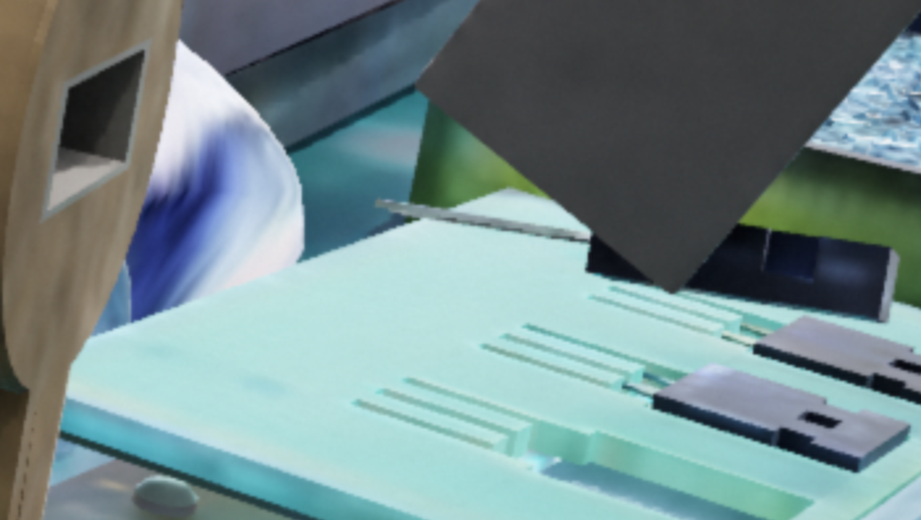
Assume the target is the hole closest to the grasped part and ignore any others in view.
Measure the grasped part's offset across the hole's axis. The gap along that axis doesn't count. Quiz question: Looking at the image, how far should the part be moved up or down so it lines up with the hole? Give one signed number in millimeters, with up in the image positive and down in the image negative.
+0.8 mm
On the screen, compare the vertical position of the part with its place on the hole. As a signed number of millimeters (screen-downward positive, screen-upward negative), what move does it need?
-0.8 mm
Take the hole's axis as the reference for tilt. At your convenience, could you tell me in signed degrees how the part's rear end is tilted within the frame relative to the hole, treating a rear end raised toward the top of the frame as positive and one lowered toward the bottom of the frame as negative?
+4°
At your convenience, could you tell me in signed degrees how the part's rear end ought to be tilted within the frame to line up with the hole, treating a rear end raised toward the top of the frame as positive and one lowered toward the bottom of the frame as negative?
-4°
